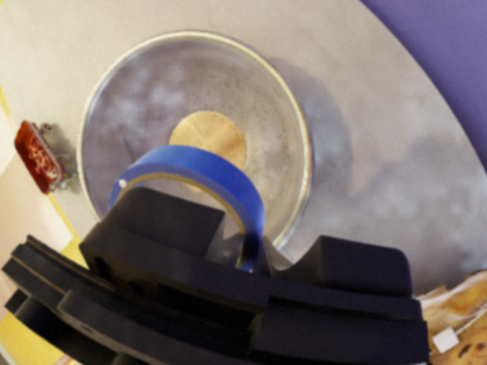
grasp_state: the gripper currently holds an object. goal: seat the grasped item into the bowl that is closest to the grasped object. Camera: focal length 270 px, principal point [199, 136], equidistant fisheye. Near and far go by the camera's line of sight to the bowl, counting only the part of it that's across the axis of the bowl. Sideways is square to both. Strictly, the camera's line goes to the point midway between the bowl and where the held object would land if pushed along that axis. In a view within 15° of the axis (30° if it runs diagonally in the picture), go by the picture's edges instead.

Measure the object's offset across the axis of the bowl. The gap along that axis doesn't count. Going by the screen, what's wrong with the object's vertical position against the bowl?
It's low
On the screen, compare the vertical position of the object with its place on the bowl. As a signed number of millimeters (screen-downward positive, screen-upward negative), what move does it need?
-35.9 mm
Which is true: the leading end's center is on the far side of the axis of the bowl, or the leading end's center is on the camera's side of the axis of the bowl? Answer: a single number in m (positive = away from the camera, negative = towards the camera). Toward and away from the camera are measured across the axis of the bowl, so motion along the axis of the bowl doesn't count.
-0.0032
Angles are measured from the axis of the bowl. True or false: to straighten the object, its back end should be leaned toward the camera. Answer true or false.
true
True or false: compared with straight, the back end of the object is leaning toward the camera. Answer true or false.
false
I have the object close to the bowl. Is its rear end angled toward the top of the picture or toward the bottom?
Bottom
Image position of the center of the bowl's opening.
[175, 162]
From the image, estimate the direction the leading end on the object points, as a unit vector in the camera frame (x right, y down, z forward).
[0.32, -0.33, 0.89]
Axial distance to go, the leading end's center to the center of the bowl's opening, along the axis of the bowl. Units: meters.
0.0236 m
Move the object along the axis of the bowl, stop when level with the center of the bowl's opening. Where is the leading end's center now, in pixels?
[202, 204]
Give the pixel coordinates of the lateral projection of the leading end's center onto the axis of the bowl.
[160, 167]
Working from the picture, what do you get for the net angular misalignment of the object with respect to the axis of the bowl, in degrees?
17 deg
